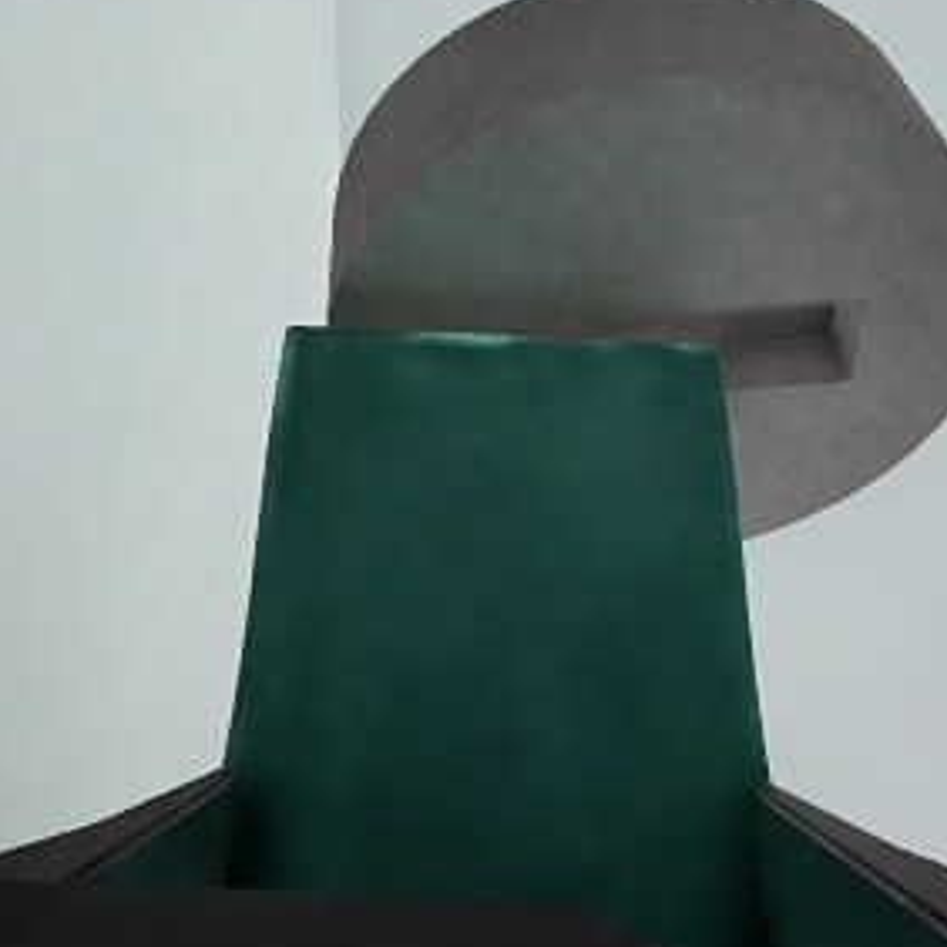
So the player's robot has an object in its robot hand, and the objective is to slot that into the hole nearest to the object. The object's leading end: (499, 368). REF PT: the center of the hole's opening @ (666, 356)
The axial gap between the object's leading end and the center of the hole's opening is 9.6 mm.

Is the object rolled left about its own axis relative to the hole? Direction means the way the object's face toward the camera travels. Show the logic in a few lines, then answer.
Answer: Across its leading end, its midline runs from (290, 359) to (708, 377)
Matched to the hole, that would run from (292, 368) to (709, 369)
So it's rolled about 4° right
So: No
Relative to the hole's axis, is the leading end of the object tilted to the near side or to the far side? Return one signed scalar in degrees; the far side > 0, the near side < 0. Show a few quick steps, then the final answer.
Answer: If it were straight, the object would be seen about 49° from end-on
It's seen about 56° from end-on
Its rear end leans 56 - 49 = 7° to the far side, so its leading end points to the near side
So: -7
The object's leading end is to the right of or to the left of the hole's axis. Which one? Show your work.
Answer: Leading end at (499, 368), hole at (666, 356)
Gap along the axis ≈ 9.6 mm
Pushed straight in, it lands at (494, 324)
Its miss has a component of 163.0 px left
Scale that way ≈ 5.74 px/mm
Offset = 163.0 / 5.74 = 28.4 mm
So: Left
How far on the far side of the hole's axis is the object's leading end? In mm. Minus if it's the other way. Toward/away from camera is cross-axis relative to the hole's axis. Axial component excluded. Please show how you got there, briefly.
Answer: Leading end at (499, 368), hole at (666, 356)
Gap along the axis ≈ 9.6 mm
Pushed straight in, it lands at (494, 324)
Its miss has a component of 61.7 px to the near side
Scale that way ≈ 4.0 px/mm
Offset = 61.7 / 4.0 = 15.4 mm
So: -15.4
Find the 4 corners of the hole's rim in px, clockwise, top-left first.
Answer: (467, 330), (868, 297), (852, 380), (473, 412)
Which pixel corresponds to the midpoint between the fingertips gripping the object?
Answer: (484, 804)
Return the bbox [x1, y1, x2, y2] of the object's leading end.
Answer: [286, 322, 717, 411]
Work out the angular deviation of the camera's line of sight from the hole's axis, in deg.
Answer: 50
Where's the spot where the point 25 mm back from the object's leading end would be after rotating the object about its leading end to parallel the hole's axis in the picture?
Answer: (513, 505)
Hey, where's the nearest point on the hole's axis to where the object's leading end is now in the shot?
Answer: (678, 400)
